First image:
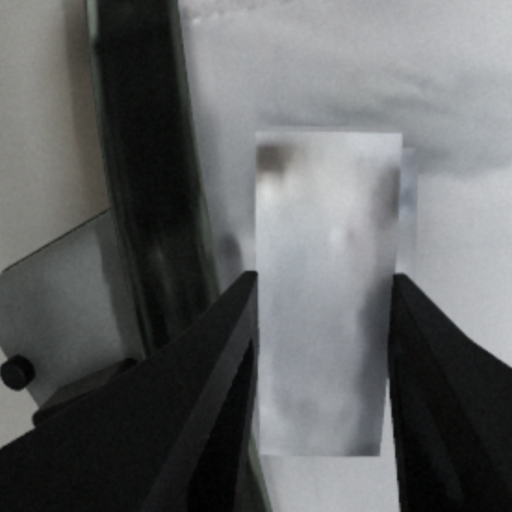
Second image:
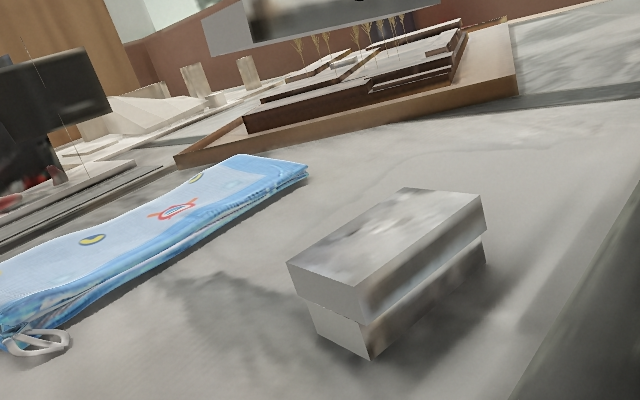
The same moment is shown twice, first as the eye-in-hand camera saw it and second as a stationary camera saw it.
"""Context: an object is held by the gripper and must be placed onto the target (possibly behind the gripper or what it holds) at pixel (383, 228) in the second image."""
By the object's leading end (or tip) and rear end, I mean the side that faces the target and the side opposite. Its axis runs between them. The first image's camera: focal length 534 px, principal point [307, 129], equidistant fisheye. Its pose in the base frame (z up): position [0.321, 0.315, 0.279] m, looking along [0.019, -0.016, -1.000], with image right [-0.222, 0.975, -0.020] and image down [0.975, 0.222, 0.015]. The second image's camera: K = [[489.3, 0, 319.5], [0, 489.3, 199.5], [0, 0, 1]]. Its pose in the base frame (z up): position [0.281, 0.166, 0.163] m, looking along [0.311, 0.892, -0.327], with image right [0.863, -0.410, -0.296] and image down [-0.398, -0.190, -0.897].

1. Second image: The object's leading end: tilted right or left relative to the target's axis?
Left
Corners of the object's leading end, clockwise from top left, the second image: [211, 57], [253, 43], [440, 3], [385, 18]
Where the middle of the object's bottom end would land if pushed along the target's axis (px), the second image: [393, 243]
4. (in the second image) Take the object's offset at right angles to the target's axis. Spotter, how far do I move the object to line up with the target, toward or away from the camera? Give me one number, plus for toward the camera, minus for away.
-17 mm
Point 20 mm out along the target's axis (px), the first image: [363, 261]
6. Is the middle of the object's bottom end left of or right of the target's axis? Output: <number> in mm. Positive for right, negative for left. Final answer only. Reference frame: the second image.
+2
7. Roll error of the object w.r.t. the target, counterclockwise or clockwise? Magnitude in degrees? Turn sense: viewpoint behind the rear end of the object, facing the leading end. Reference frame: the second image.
Clockwise, 1°
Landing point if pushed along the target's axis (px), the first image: [322, 226]
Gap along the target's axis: 85 mm
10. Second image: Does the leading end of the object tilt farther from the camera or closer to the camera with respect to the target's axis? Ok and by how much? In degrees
Closer, 3°
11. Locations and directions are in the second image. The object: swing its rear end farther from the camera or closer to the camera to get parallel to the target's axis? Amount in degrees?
Closer, 3°
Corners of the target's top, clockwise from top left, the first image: [300, 149], [418, 148], [413, 337], [301, 339]
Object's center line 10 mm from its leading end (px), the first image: [324, 314]
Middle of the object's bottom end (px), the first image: [324, 295]
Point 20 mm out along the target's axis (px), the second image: [371, 186]
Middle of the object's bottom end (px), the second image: [332, 28]
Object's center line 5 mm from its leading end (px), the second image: [328, 13]
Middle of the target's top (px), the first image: [359, 248]
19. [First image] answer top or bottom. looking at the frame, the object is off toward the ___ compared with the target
top
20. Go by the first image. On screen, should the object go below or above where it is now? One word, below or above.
below
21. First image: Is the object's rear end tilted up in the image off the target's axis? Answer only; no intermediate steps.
No
